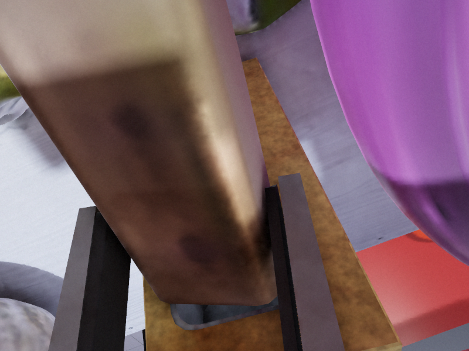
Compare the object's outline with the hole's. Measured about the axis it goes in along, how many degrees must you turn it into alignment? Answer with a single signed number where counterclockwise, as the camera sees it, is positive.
+17 degrees

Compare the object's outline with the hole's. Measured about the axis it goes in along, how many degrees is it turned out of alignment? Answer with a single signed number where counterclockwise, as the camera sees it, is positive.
-17 degrees

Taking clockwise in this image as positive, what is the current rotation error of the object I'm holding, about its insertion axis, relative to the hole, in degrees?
+17°

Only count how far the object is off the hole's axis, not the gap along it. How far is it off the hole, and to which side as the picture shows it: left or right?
2.5 mm to the left

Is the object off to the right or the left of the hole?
It's off to the left.
